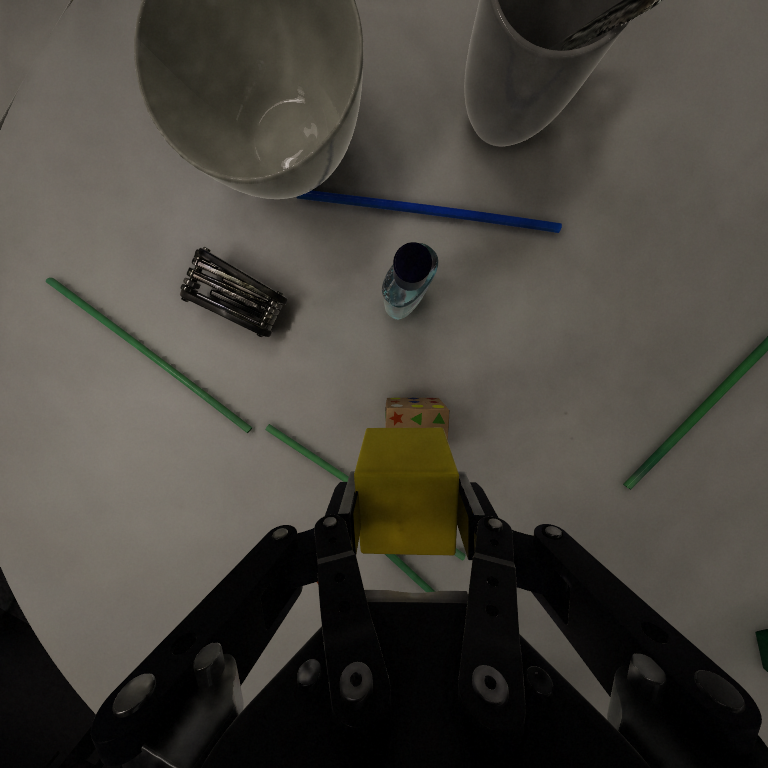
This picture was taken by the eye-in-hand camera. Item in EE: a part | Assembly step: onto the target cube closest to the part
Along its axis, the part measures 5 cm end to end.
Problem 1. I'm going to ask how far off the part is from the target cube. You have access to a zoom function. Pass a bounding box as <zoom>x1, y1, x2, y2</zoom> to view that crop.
<zoom>320, 360, 510, 550</zoom>
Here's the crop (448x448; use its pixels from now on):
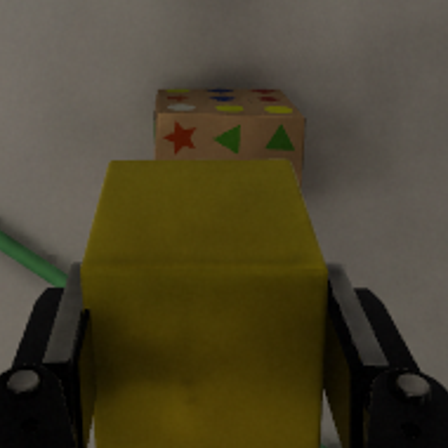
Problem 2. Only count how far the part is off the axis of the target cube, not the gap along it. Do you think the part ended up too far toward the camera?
Yes
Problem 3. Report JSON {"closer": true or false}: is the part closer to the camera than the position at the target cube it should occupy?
{"closer": true}
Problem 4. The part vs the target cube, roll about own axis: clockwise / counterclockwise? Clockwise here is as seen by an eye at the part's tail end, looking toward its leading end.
counterclockwise
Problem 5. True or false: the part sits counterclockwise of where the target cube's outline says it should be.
True.
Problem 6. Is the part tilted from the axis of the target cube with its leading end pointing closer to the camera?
yes
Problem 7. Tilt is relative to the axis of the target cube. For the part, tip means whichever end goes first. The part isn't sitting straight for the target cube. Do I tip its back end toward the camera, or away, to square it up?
Toward
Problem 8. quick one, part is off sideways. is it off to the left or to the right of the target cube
to the left
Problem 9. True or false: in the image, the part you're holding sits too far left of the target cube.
True
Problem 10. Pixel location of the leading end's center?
(200, 237)
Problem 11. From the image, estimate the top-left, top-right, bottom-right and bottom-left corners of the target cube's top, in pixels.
(156, 112), (306, 117), (298, 260), (152, 254)
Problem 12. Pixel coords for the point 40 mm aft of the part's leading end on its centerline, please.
(203, 338)
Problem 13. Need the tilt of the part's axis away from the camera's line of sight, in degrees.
33°
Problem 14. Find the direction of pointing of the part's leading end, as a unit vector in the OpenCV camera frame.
[0.05, -0.30, 0.95]
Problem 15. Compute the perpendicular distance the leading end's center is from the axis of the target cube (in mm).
12.7 mm
